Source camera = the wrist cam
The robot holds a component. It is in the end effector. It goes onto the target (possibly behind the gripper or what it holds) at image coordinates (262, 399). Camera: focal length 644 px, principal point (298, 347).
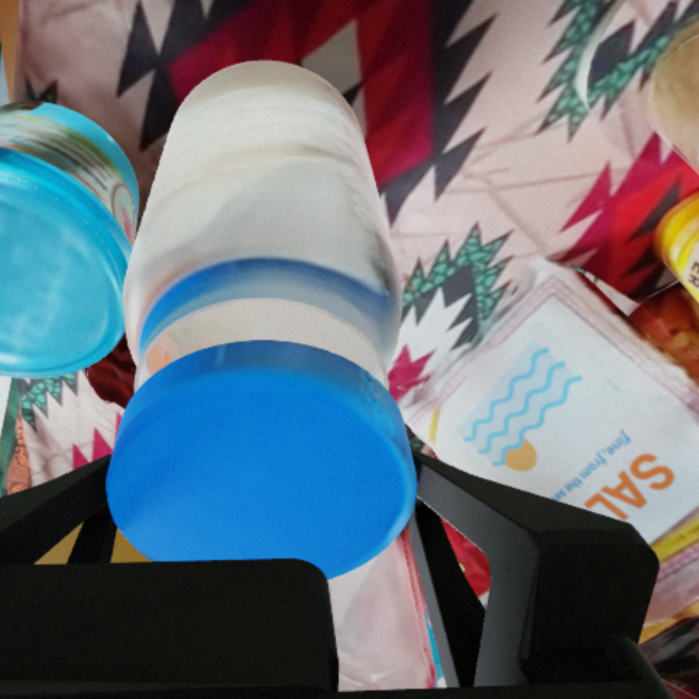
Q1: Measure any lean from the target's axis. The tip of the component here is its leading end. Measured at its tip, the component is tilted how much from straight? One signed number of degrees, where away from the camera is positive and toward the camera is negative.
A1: +2.5°
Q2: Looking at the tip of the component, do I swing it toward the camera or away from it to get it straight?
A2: Toward
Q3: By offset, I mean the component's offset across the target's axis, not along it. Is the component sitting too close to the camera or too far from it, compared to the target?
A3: Too far
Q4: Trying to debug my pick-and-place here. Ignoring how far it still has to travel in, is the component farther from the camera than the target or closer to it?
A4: Farther
